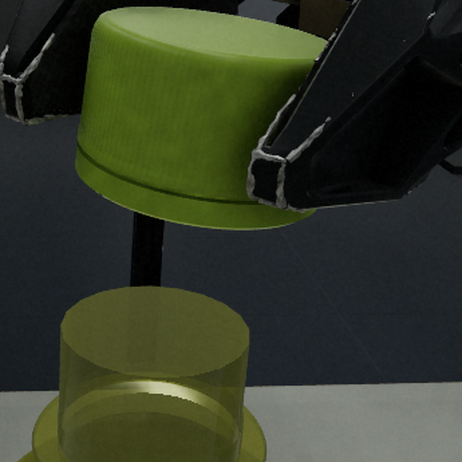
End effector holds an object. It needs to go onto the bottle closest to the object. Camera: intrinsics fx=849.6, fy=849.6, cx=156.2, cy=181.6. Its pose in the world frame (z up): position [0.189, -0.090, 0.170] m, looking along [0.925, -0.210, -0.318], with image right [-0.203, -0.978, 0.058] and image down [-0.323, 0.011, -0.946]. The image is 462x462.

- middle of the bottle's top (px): (155, 326)
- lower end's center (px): (196, 180)
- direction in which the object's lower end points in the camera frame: [-0.14, 0.93, 0.34]
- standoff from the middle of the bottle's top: 20.2 mm
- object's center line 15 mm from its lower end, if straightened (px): (206, 56)
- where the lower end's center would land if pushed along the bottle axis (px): (185, 330)
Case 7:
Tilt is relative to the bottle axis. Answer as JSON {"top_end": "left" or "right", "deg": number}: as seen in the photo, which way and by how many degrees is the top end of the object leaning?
{"top_end": "right", "deg": 4.8}
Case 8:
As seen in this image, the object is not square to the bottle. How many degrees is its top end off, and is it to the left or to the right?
4.8 degrees, to the right
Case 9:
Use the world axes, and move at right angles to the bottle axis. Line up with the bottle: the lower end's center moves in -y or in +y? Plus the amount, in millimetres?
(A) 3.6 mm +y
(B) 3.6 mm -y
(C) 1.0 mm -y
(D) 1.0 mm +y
A
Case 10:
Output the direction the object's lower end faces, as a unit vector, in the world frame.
[0.04, 0.07, -1.00]
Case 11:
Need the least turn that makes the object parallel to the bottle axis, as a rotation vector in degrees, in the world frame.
[-4, 3, 0]
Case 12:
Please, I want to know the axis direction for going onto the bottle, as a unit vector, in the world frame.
[0.00, 0.00, -1.00]
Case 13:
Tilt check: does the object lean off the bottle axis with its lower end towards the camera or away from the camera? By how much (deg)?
away, 1.4°
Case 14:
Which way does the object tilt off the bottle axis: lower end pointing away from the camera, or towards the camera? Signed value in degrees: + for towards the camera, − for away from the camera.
-1.4
